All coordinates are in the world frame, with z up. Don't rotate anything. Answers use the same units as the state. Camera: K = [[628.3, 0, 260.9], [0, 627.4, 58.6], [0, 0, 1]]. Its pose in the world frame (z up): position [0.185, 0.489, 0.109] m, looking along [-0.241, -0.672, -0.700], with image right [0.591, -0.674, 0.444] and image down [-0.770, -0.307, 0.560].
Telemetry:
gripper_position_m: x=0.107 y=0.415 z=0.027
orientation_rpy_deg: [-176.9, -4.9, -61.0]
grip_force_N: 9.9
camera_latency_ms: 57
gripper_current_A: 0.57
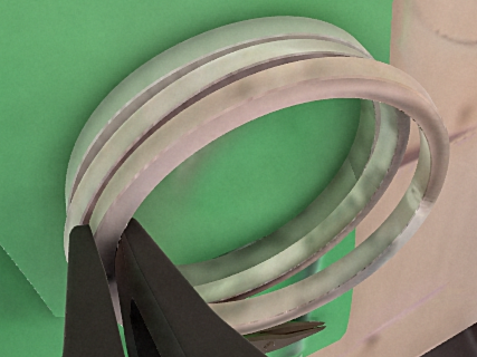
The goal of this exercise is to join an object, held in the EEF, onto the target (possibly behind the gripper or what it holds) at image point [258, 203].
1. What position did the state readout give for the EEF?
x=0.107 y=0.415 z=0.027
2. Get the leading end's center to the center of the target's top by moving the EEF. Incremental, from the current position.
x=-0.003 y=0.002 z=-0.004
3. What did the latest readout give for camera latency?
57 ms
